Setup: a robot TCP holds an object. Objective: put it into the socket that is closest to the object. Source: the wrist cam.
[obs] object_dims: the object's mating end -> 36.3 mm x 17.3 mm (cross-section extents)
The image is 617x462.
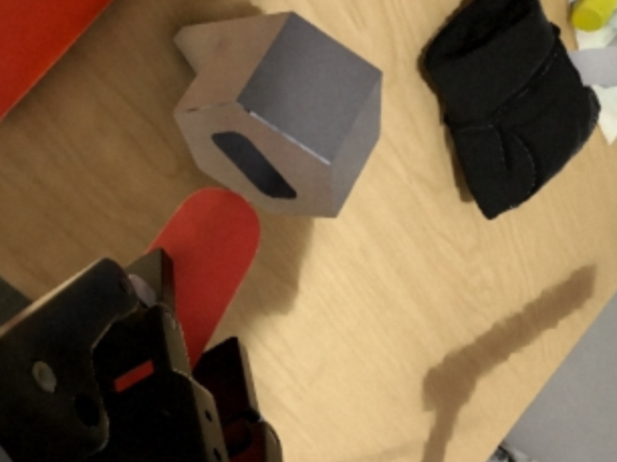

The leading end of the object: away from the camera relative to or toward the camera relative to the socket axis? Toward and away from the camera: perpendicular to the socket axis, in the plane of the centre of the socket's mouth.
Away
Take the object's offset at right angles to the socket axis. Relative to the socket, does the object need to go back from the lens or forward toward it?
Forward toward the lens, 4.9 mm.
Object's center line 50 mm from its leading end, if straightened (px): (170, 315)
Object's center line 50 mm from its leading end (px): (167, 313)
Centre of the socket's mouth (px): (254, 167)
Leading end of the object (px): (238, 201)
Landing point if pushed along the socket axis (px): (255, 173)
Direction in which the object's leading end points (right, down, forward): [0.52, -0.82, 0.25]
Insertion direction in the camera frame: [0.49, -0.83, 0.25]
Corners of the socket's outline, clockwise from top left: (205, 134), (240, 130), (302, 199), (266, 198)
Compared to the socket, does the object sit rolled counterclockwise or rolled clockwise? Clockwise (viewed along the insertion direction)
Clockwise
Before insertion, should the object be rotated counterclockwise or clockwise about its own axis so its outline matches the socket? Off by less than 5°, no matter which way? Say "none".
Counterclockwise
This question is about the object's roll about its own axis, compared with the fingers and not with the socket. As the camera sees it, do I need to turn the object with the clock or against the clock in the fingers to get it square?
against
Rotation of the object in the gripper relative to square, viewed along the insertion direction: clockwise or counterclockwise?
Clockwise
